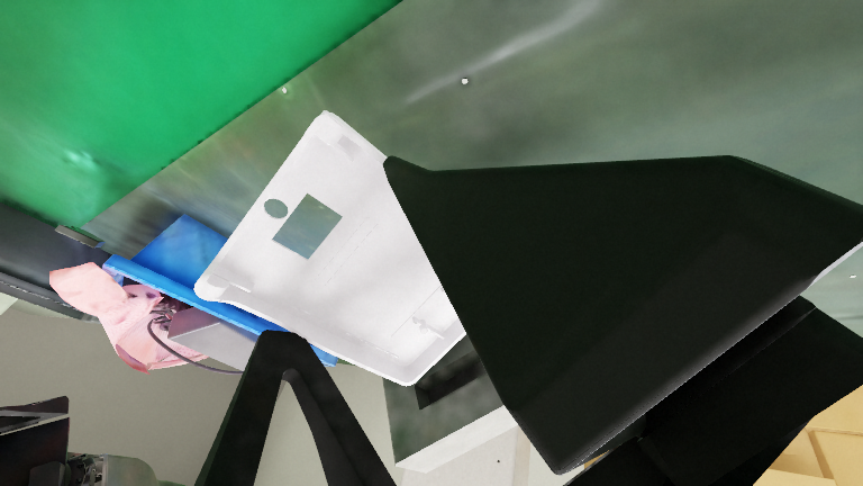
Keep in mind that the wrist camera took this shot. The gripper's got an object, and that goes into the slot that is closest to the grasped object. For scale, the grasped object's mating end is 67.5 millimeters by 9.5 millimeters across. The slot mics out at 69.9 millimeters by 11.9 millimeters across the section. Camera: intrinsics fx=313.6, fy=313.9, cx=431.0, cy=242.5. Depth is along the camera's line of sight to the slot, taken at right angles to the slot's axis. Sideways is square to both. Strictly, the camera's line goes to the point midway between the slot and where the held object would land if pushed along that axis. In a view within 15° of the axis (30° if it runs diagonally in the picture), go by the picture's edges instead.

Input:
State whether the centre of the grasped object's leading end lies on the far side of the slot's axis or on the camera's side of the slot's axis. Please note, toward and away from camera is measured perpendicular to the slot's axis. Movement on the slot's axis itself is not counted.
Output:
Far side

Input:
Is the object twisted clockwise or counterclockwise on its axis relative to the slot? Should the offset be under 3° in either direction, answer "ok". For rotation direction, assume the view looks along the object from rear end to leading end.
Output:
Counterclockwise

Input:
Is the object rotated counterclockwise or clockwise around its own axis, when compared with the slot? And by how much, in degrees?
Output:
Counterclockwise, 5°

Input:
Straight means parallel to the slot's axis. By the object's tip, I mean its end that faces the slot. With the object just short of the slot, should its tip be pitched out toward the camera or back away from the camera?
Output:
Back away from the camera

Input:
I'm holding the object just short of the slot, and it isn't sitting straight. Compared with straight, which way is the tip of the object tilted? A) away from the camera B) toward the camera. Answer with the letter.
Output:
B
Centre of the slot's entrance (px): (482, 359)
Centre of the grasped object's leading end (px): (461, 328)
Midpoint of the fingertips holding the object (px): (336, 260)
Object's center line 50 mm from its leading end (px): (361, 267)
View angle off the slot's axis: 30°
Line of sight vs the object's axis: 51°
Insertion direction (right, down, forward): [0.51, 0.58, 0.63]
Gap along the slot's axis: 19.8 mm
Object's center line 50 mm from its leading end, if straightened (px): (388, 261)
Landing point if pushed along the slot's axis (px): (481, 346)
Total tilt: 17°
